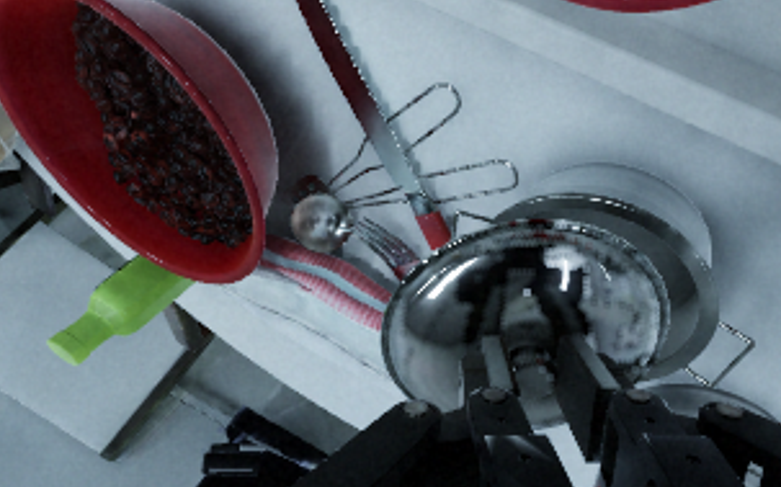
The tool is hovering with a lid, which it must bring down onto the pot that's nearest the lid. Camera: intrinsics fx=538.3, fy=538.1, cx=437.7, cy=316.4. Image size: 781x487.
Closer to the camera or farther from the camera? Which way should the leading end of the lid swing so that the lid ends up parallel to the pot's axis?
closer
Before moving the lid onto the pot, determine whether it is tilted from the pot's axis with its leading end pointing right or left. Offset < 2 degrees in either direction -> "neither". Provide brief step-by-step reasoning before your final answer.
Leading end at (521, 340)
10 mm back along its center line: (526, 361)
If it were straight, that would be at (511, 361)
The difference has a component of 13.2 px right
At about 3.13 px/mm, that's 13.2 / 3.13 = 4.2 mm
Its back end leans asin(4.2 / 10) = 25° that way, so its leading end points left
Answer: left
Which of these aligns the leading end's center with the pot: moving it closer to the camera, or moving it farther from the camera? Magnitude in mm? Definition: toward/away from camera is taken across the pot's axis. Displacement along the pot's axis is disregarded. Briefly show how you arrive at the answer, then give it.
Leading end at (521, 340), pot at (581, 302)
Gap along the axis ≈ 45.8 mm
Pushed straight on, it lands at (561, 258)
Its miss has a component of 33.4 px closer to the camera
Scale that way ≈ 1.86 px/mm
Offset = 33.4 / 1.86 = 18.0 mm
Answer: farther, 18.0 mm
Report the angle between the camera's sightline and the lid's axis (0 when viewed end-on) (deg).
44 degrees
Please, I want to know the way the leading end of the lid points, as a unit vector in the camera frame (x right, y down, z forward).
[-0.01, -0.65, 0.76]
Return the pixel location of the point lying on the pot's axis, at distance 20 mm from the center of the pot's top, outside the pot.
(567, 336)
